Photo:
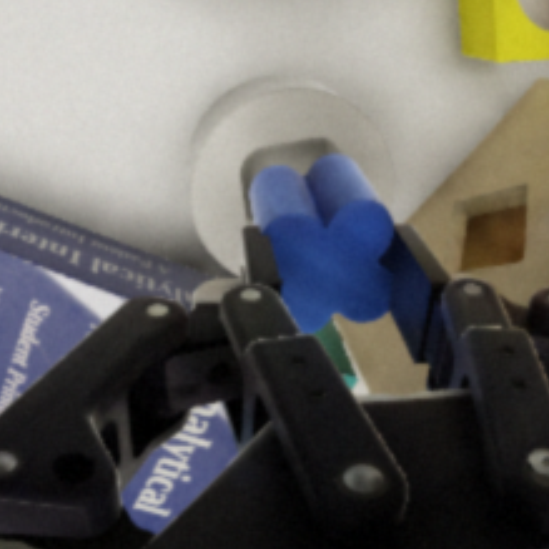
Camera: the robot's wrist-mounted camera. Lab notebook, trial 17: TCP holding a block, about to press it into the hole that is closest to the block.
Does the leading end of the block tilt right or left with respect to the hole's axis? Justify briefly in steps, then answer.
Leading end at (310, 213)
30 mm back along its center line: (325, 254)
If it were straight, that would be at (333, 250)
The difference has a component of 7.5 px left
At about 3.5 px/mm, that's 7.5 / 3.5 = 2.1 mm
Its tail end leans asin(2.1 / 30) = 4° that way, so its leading end points right
Final answer: right

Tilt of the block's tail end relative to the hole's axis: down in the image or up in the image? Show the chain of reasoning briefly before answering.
Leading end at (310, 213)
30 mm back along its center line: (325, 254)
If it were straight, that would be at (333, 250)
The difference has a component of 3.7 px down in the image
At about 3.37 px/mm, that's 3.7 / 3.37 = 1.1 mm
Its tail end leans asin(1.1 / 30) = 2° that way, so its leading end points up in the image
Final answer: down

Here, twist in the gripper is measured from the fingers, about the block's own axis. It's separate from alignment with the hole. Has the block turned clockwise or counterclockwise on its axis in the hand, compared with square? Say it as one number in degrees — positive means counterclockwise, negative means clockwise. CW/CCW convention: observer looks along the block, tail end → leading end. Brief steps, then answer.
Across its leading end, its midline runs from (254, 223) to (364, 202)
Square in the fingers, that would run from (254, 213) to (364, 213)
So it's rolled about 11° counterclockwise
Final answer: 11

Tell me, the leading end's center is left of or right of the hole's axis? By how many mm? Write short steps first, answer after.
Leading end at (310, 213), hole at (295, 193)
Gap along the axis ≈ 21.1 mm
Pushed straight in, it lands at (296, 192)
Its miss has a component of 1.3 px right
Scale that way ≈ 2.8 px/mm
Offset = 1.3 / 2.8 = 0.5 mm
Final answer: 0.5 mm right
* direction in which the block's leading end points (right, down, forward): [0.04, -0.37, 0.93]
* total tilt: 5 deg
